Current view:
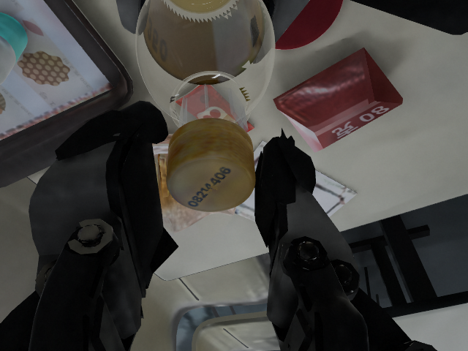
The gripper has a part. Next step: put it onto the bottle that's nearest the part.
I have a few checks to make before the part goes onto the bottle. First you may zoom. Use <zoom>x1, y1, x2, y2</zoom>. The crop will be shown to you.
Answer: <zoom>150, 90, 270, 210</zoom>
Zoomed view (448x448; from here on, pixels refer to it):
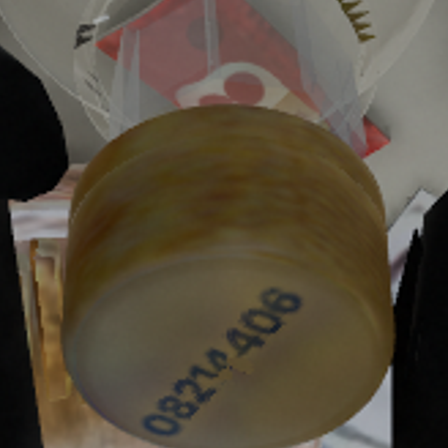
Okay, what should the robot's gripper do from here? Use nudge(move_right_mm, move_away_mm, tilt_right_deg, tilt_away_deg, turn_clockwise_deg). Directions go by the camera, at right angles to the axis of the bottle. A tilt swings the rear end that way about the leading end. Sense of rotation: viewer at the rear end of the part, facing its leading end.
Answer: nudge(1.2, -5.1, 2, -2, 0)
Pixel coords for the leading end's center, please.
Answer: (228, 223)
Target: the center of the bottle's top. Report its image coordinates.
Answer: (237, 170)
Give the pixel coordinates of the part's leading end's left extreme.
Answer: (70, 228)
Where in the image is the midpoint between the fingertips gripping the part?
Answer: (229, 233)
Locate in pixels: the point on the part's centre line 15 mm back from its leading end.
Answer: (229, 345)
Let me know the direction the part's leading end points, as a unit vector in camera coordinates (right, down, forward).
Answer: [-0.04, -0.74, 0.67]
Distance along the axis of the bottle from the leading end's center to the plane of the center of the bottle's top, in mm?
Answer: 1 mm
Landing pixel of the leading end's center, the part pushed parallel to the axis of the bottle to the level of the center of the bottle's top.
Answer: (227, 212)
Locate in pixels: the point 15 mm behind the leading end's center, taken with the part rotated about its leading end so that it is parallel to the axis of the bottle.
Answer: (235, 340)
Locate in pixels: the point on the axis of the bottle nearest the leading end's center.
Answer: (238, 180)
